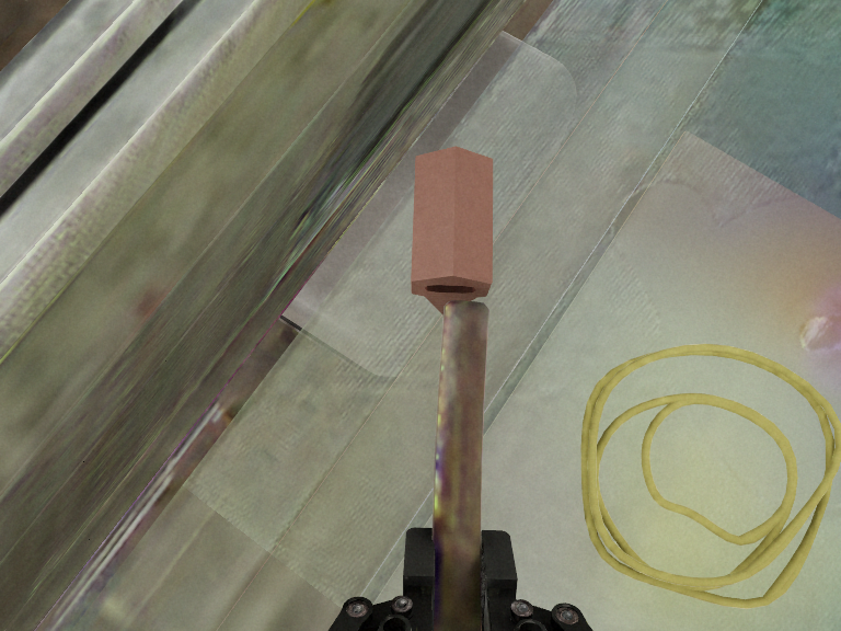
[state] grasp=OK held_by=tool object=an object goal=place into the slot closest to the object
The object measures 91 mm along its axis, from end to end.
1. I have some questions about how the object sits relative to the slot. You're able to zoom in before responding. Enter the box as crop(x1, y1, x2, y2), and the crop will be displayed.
crop(320, 230, 560, 470)
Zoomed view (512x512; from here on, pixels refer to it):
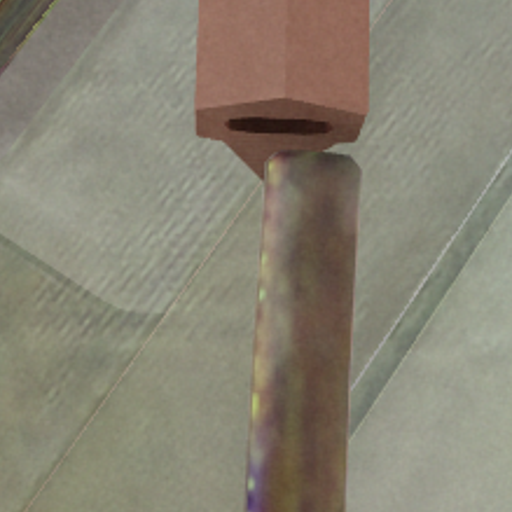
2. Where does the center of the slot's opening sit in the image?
x=278, y=126
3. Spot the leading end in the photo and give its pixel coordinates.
x=312, y=153
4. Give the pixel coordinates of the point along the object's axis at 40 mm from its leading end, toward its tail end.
x=303, y=457
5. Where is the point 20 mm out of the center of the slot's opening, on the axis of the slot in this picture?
x=275, y=270
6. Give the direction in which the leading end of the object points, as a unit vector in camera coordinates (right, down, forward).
[0.04, -0.98, 0.20]
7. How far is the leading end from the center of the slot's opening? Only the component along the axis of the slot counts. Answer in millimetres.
4.3 mm
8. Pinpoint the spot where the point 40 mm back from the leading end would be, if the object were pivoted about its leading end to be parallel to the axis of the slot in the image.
x=308, y=457
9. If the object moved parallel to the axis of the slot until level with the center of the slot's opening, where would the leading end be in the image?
x=313, y=123
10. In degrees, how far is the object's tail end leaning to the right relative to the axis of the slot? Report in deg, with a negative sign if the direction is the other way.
-1
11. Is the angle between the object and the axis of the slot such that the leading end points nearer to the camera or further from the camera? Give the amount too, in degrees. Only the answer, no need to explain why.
Nearer, 3°
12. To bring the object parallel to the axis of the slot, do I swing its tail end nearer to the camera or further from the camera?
Nearer
